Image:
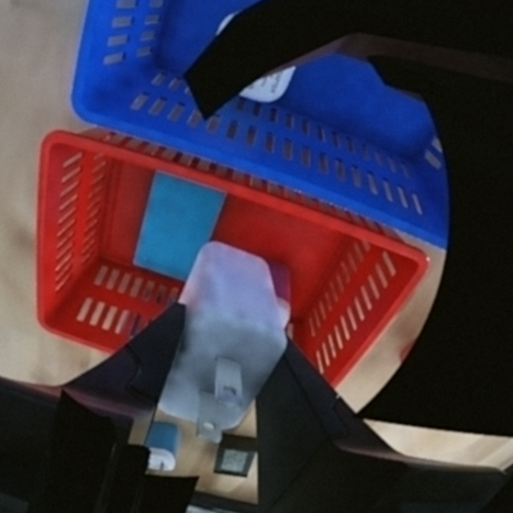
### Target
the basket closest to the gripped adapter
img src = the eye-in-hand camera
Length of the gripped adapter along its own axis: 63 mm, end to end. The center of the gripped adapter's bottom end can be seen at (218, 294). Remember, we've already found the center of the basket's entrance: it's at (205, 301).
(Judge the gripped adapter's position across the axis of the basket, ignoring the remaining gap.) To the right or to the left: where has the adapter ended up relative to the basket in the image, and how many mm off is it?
To the right, 4.3 mm

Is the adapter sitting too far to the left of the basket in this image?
No

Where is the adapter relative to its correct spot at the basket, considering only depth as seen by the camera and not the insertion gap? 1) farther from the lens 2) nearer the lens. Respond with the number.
2

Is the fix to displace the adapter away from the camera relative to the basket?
Yes

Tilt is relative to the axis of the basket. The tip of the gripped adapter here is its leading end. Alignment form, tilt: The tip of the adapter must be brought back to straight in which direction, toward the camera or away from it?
The tip must be brought back 13° toward the camera.

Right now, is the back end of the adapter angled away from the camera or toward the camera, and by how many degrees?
Toward the camera, 13 degrees

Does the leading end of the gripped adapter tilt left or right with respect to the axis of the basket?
left

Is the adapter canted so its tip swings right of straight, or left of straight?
Left

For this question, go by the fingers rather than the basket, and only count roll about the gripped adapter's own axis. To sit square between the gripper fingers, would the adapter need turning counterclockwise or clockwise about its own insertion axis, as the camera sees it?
Counterclockwise

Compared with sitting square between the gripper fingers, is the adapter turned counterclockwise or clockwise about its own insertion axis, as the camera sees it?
Clockwise

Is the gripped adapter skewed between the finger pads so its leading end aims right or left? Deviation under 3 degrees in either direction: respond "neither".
neither

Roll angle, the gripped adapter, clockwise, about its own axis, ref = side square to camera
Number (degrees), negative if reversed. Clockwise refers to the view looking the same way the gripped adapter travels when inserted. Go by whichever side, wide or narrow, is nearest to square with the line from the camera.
22

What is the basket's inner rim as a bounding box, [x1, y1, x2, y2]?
[43, 139, 423, 407]

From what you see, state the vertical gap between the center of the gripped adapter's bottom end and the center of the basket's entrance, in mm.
12.6

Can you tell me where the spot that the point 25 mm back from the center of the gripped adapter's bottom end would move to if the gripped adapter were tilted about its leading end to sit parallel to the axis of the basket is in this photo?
(208, 346)

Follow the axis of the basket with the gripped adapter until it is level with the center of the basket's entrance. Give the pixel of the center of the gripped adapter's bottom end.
(223, 273)

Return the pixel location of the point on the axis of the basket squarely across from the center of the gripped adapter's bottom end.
(200, 323)
